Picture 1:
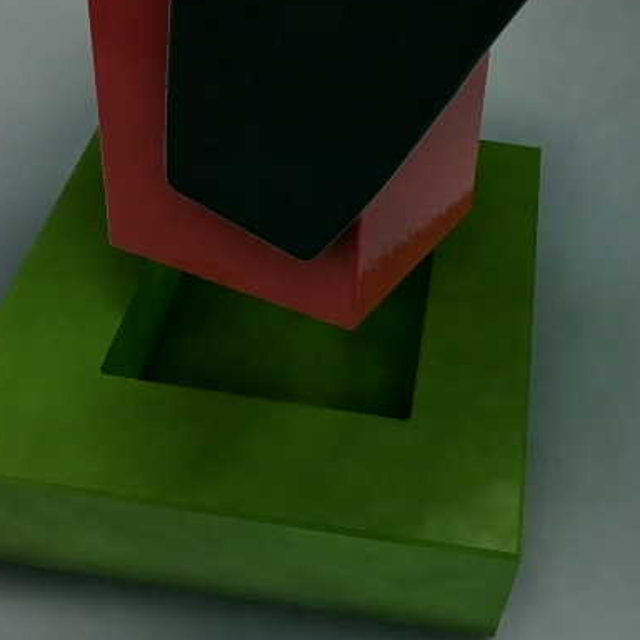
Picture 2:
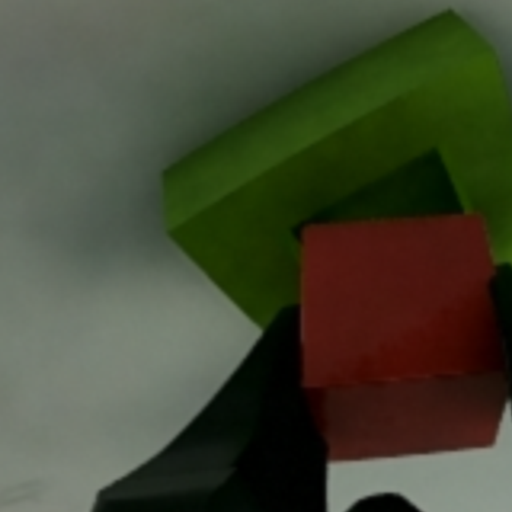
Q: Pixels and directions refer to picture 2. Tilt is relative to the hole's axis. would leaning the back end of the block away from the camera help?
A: no
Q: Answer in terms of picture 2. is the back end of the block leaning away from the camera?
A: yes
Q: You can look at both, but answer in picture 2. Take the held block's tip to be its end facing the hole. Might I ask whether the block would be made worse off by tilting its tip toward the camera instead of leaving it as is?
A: Yes
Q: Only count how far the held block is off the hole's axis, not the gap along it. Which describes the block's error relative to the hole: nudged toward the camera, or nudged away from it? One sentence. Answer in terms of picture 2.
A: It's nudged toward the camera.
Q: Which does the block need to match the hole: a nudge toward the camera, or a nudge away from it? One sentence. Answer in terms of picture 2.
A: It needs a nudge away from the camera.
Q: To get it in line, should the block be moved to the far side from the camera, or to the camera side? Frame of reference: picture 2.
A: To the far side from the camera, 1.8 mm.
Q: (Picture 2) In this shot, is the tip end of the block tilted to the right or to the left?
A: It's tilted to the right.
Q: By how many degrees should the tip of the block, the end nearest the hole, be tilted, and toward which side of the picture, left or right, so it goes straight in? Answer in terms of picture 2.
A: 16° to the left
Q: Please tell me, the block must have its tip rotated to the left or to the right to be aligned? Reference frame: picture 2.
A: To the left.
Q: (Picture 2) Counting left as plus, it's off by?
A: 2.9 mm
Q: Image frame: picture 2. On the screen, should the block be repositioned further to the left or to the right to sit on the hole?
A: It should be repositioned further to the right.
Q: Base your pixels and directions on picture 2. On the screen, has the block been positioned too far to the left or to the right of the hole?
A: It has been positioned too far to the left.
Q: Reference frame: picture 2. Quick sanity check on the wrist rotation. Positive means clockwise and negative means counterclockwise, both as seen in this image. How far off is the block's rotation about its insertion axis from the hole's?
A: 20°
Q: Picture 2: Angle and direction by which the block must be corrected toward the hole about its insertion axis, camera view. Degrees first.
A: 20° counterclockwise
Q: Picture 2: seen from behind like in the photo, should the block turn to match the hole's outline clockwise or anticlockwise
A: anticlockwise
